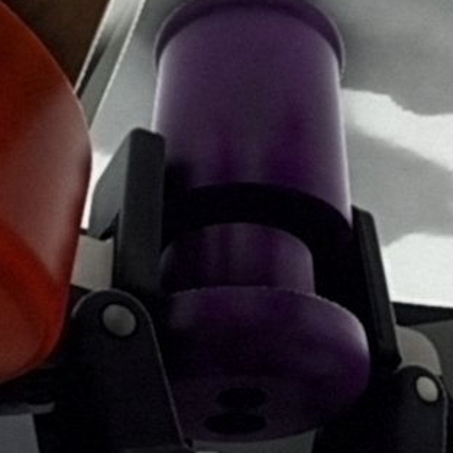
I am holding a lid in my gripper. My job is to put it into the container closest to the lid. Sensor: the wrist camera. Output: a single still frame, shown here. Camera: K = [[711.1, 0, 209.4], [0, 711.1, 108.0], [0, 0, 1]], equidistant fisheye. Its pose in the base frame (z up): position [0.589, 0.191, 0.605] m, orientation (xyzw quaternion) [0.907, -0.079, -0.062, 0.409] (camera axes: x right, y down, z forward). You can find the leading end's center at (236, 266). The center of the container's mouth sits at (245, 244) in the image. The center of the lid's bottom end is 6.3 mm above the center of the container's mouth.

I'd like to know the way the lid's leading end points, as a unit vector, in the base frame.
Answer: [-0.05, -0.05, -1.00]

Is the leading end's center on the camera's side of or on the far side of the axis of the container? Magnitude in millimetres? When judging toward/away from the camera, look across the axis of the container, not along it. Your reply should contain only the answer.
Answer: 2.3 mm to the camera's side

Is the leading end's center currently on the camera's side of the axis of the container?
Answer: Yes

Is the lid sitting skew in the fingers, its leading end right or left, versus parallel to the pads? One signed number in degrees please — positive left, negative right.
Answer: 0

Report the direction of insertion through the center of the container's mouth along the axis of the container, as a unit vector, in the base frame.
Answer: [0.00, 0.00, -1.00]

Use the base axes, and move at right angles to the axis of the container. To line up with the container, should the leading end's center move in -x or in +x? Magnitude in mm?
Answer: 1.3 mm +x

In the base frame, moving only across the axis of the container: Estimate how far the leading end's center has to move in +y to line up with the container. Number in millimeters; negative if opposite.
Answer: -2.5

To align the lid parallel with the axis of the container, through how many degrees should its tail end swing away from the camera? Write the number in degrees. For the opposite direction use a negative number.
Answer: 3

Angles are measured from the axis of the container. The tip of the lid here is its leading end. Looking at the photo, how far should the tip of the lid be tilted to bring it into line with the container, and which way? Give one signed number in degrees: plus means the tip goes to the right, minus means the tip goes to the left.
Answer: 2°

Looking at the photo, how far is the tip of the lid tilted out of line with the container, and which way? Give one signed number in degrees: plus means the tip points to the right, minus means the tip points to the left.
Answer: -2°

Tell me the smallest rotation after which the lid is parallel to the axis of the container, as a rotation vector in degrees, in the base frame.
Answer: [3, -3, 0]

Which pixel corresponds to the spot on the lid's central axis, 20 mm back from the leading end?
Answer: (237, 360)

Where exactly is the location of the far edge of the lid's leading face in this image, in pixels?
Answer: (235, 302)

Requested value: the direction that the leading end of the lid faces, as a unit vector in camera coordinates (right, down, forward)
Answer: [0.01, -0.71, 0.70]

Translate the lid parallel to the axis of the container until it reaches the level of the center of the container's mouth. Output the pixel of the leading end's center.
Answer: (237, 238)

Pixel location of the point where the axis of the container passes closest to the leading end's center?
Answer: (244, 272)

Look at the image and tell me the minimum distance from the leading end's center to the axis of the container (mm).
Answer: 2.8
